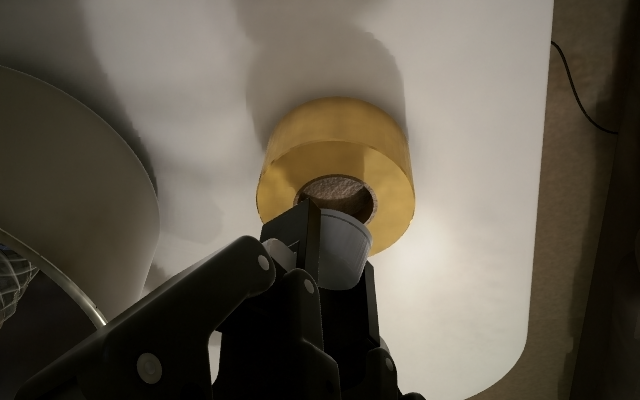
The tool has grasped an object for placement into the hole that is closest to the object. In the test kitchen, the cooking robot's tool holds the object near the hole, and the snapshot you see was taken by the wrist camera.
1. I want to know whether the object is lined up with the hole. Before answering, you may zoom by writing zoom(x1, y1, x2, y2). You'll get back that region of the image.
zoom(260, 140, 410, 290)
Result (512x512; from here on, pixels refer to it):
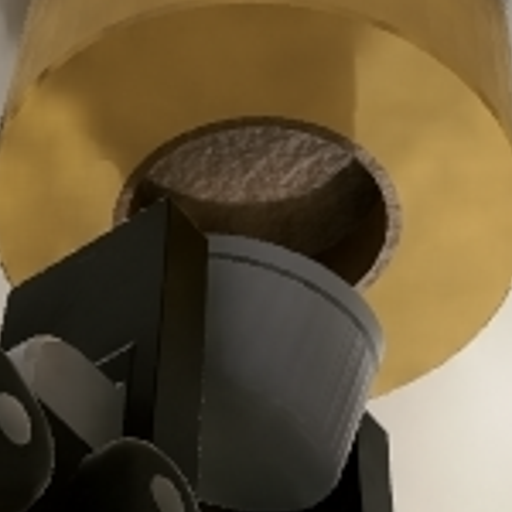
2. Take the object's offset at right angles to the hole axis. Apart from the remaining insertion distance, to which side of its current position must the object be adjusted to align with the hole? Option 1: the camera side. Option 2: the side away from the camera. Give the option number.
2
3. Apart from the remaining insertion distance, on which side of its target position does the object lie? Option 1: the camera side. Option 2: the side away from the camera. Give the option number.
1
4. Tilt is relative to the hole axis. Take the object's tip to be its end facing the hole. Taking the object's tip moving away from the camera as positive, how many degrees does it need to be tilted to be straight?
13°
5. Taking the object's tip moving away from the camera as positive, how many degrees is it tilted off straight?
-13°
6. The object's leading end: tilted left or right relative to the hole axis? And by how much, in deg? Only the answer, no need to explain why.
16° right
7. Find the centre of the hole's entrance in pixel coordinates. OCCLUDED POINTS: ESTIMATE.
[255, 228]
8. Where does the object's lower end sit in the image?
[254, 317]
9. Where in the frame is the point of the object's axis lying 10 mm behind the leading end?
[223, 392]
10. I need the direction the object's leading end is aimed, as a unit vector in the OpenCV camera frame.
[0.34, -0.74, 0.58]
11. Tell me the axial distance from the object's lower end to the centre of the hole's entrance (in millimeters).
16.0
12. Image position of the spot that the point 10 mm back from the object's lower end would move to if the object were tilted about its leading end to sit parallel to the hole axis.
[250, 384]
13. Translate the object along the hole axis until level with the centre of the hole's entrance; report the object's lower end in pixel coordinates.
[260, 222]
